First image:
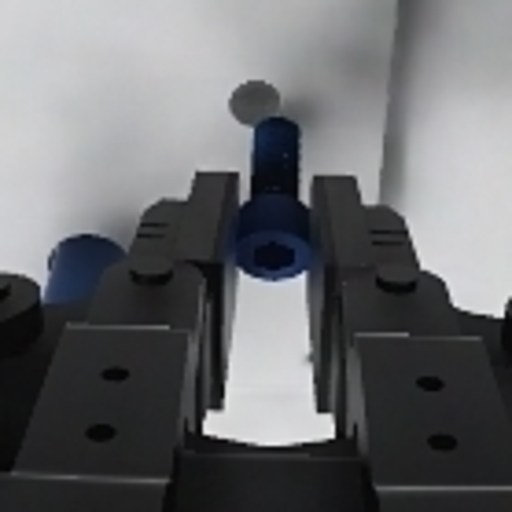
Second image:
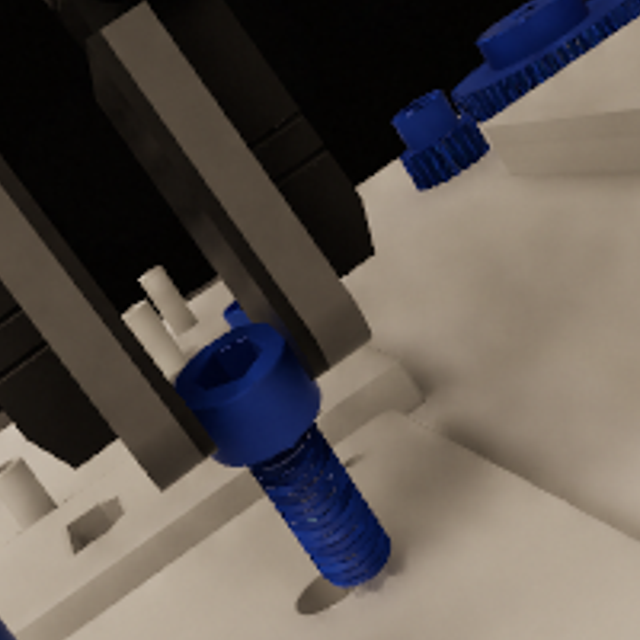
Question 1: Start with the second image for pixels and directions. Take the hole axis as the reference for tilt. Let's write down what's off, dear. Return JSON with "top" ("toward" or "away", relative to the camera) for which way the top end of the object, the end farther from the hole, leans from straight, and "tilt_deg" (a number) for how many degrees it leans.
{"top": "toward", "tilt_deg": 15}
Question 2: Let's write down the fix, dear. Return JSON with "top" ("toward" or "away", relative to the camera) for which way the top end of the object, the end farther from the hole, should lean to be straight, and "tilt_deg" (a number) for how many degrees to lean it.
{"top": "away", "tilt_deg": 15}
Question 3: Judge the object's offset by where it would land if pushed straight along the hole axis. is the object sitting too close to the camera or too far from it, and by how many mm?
too close to the camera, 3.8 mm
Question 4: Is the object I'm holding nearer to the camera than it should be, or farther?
It's nearer than it should be.
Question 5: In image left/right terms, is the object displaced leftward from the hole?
No
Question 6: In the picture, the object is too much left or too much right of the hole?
Too much right
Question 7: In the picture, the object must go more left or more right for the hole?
More left
